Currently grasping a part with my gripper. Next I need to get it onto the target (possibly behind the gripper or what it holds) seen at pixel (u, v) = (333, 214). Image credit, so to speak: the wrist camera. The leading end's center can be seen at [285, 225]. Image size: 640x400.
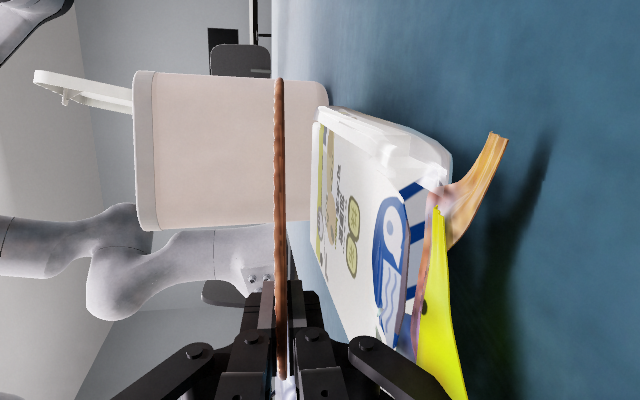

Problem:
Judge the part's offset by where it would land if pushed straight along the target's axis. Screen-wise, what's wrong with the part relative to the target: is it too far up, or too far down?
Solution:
It's too far down on the screen.

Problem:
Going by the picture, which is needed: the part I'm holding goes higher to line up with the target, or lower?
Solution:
higher

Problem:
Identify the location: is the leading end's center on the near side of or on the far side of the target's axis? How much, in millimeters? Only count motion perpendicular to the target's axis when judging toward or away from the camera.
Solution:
Unclear from this view: somewhere between 4.0 mm to the far side and 16.0 mm to the far side. I'd look again from closer, or from another side.

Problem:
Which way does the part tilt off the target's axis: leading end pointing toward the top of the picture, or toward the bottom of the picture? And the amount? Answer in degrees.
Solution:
Down, 1°

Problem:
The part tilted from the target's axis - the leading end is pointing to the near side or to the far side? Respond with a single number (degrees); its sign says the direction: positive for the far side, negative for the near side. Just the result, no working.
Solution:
-5

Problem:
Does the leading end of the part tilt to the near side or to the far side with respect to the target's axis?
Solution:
Near side

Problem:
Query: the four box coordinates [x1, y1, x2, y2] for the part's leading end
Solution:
[283, 78, 287, 378]

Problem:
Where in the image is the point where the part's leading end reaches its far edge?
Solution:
[286, 224]

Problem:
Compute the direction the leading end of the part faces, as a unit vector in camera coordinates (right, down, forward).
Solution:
[1.00, -0.01, 0.09]

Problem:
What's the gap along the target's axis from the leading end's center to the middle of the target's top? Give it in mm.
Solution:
26.5 mm

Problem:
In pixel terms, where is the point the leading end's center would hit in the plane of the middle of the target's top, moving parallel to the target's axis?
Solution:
[331, 224]

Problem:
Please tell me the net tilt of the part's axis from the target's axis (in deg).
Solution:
6°
